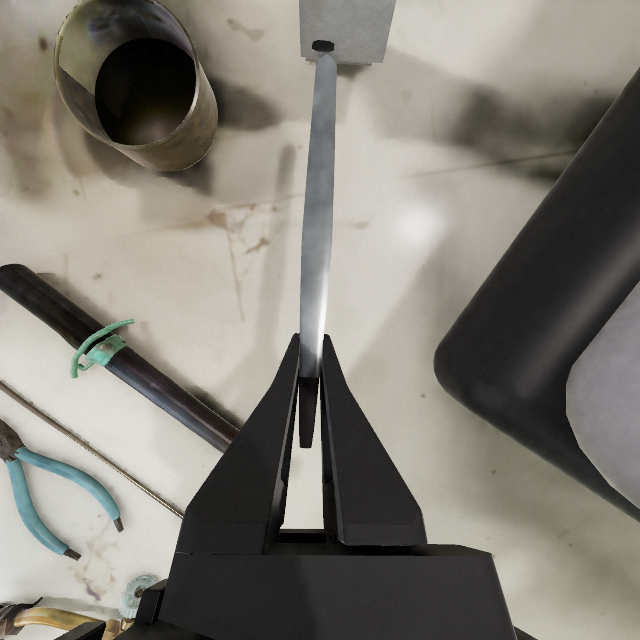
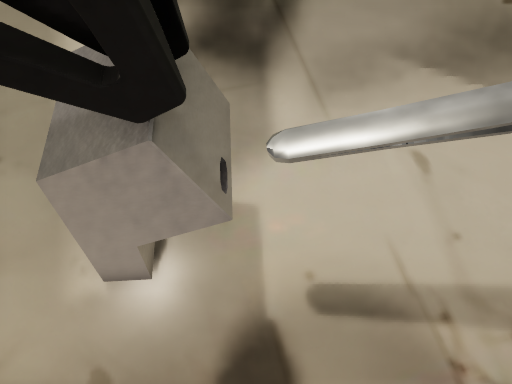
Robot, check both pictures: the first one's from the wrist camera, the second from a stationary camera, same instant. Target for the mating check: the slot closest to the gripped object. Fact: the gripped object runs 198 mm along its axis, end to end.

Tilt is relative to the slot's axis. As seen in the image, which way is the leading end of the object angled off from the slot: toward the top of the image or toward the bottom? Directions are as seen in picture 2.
top

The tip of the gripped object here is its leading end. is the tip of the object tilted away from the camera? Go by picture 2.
no

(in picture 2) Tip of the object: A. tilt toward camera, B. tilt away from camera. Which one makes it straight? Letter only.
B

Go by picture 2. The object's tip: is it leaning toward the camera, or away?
toward

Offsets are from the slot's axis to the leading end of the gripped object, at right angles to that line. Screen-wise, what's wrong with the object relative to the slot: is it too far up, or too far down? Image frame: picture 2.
It's too far up on the screen.

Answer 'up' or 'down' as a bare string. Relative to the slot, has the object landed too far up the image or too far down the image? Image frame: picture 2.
up
